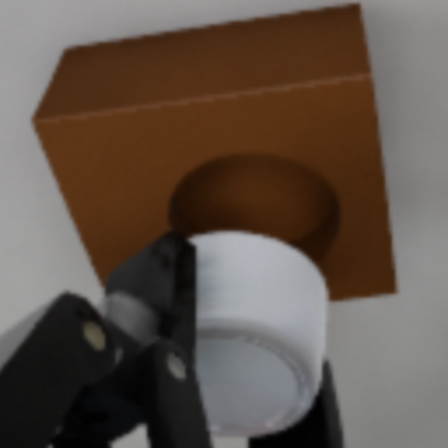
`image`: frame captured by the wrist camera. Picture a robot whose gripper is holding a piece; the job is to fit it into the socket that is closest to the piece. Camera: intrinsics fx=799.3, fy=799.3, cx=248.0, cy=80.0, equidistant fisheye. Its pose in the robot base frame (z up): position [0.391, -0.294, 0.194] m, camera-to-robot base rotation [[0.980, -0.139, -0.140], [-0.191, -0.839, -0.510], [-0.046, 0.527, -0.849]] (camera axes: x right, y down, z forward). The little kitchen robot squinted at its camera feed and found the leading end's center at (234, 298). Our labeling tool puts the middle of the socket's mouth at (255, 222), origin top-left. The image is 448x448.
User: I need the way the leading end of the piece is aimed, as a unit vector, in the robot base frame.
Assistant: [0.03, 0.01, -1.00]
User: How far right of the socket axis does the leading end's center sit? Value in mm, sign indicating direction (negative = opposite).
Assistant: -3.7
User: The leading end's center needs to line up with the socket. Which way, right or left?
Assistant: Right
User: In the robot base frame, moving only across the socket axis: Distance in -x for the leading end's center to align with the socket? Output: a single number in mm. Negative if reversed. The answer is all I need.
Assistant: -3.5
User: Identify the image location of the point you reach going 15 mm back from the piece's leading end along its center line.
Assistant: (229, 347)
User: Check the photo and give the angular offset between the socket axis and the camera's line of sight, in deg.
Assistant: 42
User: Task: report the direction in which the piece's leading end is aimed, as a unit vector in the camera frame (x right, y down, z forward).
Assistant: [0.07, -0.53, 0.84]
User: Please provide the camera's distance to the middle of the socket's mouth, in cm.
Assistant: 21.1 cm
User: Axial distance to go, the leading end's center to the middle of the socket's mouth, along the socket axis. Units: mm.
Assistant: 27.9 mm
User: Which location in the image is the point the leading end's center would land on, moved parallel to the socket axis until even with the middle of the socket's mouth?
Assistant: (241, 220)
